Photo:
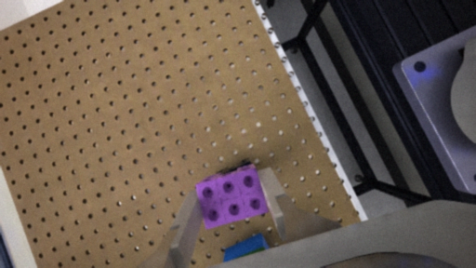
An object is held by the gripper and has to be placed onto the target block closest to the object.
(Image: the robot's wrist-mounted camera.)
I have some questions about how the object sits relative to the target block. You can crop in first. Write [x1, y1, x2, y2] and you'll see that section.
[190, 120, 290, 220]
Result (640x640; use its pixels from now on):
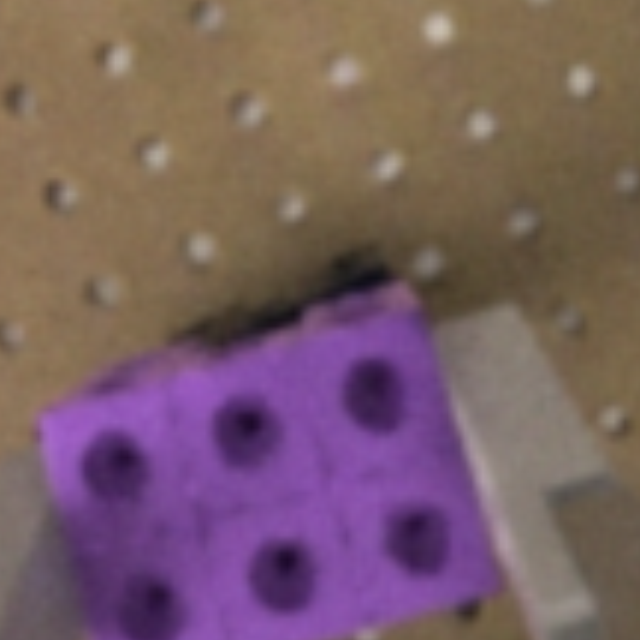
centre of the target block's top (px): (301, 413)
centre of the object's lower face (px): (282, 433)
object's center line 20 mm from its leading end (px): (275, 463)
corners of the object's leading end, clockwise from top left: (102, 366), (405, 280), (468, 501), (157, 589)
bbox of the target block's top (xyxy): [132, 260, 473, 566]
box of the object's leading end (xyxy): [102, 280, 468, 589]
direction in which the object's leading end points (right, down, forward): [0.04, 0.10, 0.99]
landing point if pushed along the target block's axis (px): (287, 411)
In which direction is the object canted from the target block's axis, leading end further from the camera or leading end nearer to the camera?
further
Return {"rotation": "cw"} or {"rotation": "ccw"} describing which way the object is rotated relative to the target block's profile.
{"rotation": "cw"}
